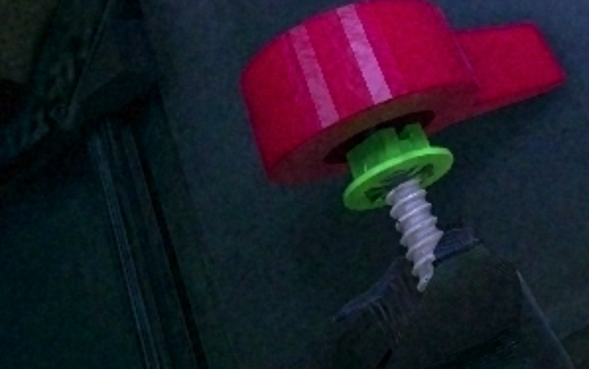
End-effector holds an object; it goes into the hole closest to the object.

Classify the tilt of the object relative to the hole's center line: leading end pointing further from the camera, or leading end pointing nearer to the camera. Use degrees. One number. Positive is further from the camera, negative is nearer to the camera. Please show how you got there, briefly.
If it were straight, the object would be seen about 79° from end-on
It's seen about 68° from end-on
Its tail end leans 79 - 68 = 11° nearer to the camera, so its leading end points further from the camera
Answer: 11
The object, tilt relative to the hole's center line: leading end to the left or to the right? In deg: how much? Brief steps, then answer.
Leading end at [386, 145]
30 mm back along its center line: [423, 240]
If it were straight, that would be at [425, 241]
The difference has a component of 1.3 px to the left
At about 3.62 px/mm, that's 1.3 / 3.62 = 0.4 mm
Its tail end leans asin(0.4 / 30) = 1° that way, so its leading end points to the right
Answer: 1° right
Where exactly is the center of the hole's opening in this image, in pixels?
[381, 138]
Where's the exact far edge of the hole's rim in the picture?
[386, 148]
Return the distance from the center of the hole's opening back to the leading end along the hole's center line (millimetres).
2.9
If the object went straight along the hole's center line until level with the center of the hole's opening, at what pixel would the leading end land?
[382, 136]
